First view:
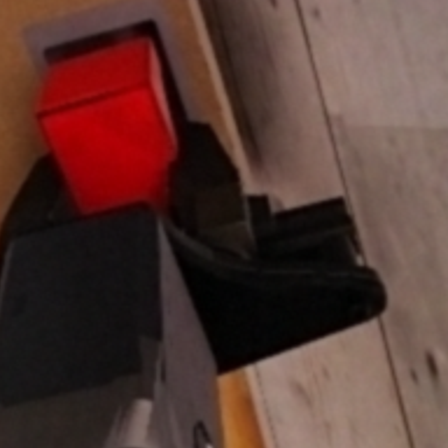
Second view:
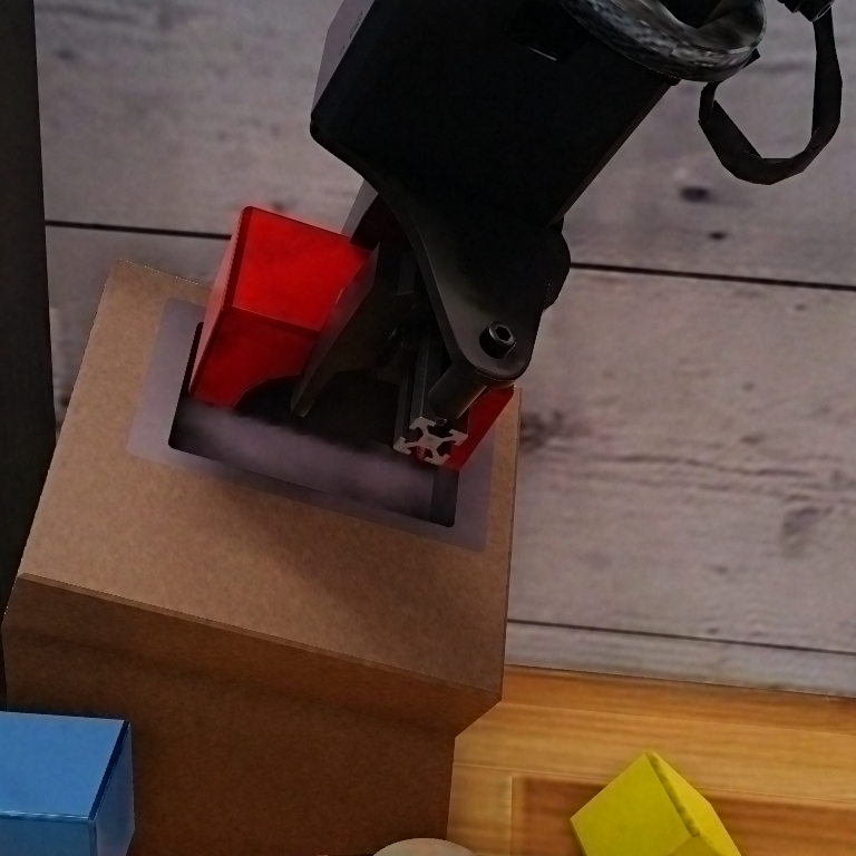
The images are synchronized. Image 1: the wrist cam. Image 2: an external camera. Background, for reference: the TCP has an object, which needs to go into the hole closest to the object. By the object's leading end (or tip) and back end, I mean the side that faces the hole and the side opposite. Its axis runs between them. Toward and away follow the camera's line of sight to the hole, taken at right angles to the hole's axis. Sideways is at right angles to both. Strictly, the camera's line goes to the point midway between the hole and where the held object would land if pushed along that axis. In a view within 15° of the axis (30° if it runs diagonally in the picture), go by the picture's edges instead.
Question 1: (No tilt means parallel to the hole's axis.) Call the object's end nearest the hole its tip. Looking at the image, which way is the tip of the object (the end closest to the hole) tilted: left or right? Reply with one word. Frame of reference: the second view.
right

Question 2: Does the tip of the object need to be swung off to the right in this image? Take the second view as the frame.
No.

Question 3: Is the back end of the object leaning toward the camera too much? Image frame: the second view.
No

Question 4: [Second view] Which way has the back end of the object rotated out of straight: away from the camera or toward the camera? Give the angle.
Away from the camera, 3°

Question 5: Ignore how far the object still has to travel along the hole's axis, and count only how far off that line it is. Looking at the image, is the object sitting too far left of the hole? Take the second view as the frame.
Yes

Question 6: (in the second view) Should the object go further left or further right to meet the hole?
right

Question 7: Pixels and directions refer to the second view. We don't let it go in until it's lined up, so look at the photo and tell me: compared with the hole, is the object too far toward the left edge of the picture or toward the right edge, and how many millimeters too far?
Toward the left edge, 3 mm

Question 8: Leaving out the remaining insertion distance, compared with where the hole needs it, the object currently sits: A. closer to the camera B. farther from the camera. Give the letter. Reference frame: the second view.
B
